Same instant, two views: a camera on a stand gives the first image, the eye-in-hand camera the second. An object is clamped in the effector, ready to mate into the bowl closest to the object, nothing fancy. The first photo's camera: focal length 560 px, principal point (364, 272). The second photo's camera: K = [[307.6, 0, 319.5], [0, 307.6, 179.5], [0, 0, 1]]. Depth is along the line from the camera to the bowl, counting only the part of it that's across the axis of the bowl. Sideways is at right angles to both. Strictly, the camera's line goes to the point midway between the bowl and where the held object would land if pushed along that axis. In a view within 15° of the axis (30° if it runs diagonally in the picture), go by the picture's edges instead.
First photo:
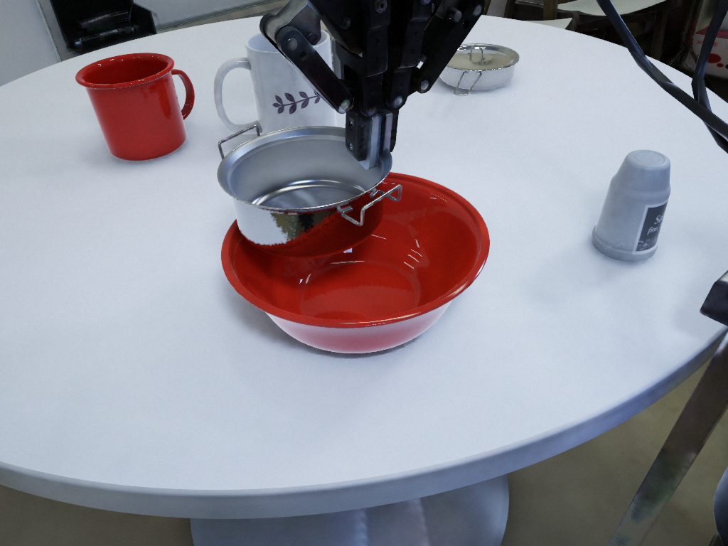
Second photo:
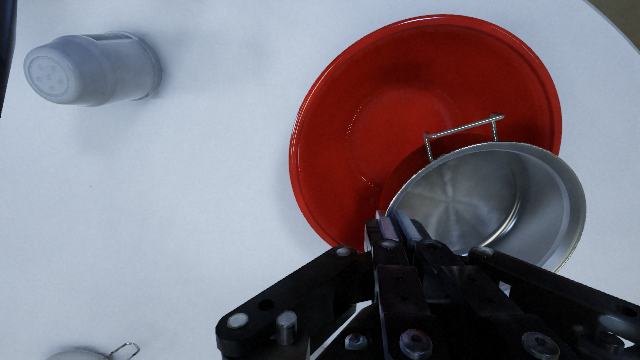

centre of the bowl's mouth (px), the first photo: (354, 233)
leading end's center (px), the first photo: (311, 219)
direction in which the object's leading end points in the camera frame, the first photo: [0.04, 0.78, 0.62]
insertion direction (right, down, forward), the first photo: [0.05, 0.78, 0.63]
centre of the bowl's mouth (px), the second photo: (422, 166)
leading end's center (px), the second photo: (450, 201)
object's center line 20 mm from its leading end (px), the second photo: (463, 217)
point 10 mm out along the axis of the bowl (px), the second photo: (427, 172)
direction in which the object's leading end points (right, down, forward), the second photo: [0.01, -0.41, 0.91]
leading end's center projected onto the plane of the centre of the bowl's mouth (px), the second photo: (446, 196)
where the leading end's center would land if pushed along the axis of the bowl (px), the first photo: (312, 227)
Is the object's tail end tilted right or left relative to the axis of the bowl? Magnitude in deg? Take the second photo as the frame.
0°
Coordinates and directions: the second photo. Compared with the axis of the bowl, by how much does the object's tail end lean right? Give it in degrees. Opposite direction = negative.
0
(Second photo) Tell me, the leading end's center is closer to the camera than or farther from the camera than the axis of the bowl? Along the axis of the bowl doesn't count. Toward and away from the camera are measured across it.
farther
